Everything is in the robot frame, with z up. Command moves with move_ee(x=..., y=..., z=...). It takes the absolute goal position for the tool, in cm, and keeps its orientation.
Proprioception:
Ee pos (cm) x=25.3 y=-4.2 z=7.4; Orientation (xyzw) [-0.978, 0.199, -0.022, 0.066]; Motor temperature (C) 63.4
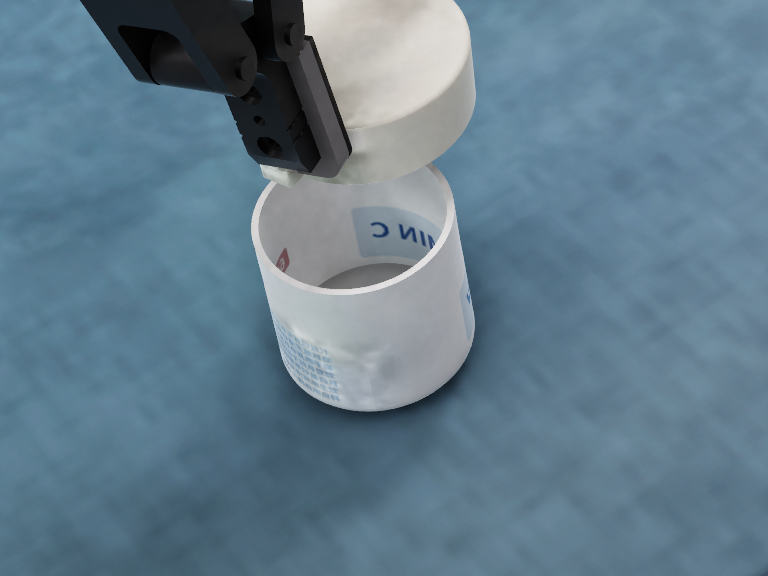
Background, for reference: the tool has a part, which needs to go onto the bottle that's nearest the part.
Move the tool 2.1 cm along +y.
move_ee(x=25.3, y=-2.1, z=7.4)

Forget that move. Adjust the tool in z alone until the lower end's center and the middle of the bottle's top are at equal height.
move_ee(x=25.3, y=-4.2, z=6.4)
